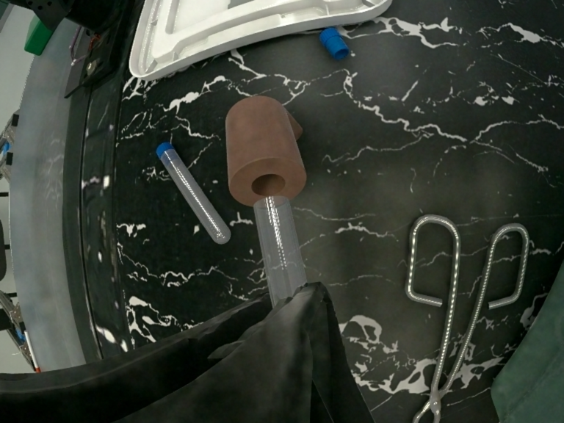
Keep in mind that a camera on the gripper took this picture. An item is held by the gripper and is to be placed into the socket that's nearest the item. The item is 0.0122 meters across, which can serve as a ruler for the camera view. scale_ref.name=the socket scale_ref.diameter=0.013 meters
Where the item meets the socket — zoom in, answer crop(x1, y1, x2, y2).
crop(140, 140, 340, 340)
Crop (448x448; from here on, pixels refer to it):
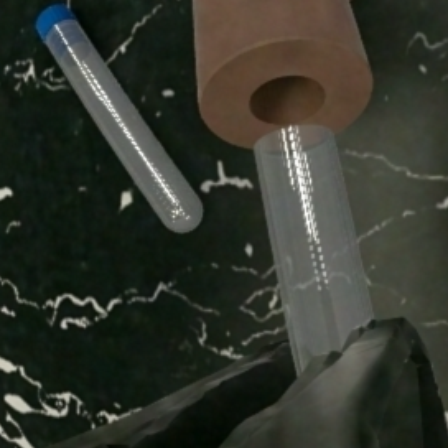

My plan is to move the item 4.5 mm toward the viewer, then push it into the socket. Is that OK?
No. That move goes the wrong way. Tilt the item's rear end 13° toward the viewer, pivoting on its leading end. Move the item 4.5 mm away from the viewer. Then guide it straight in.

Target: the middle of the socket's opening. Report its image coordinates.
x=287, y=101

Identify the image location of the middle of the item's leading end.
x=293, y=142

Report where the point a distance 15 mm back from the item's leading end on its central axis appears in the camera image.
x=313, y=238

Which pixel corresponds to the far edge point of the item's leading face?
x=296, y=155

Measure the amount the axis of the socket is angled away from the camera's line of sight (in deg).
52

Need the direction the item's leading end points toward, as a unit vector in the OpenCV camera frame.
[-0.20, -0.92, 0.33]

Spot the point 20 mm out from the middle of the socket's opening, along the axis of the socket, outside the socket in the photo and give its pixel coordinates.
x=306, y=205

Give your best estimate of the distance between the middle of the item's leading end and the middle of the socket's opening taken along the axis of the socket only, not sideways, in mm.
11.4

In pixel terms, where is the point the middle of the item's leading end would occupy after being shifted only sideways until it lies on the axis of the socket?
x=297, y=157

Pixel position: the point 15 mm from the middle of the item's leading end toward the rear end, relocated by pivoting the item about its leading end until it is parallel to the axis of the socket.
x=310, y=230

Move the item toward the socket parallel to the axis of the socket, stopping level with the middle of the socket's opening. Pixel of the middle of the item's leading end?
x=283, y=84

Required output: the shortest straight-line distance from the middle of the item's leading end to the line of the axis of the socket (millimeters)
4.5
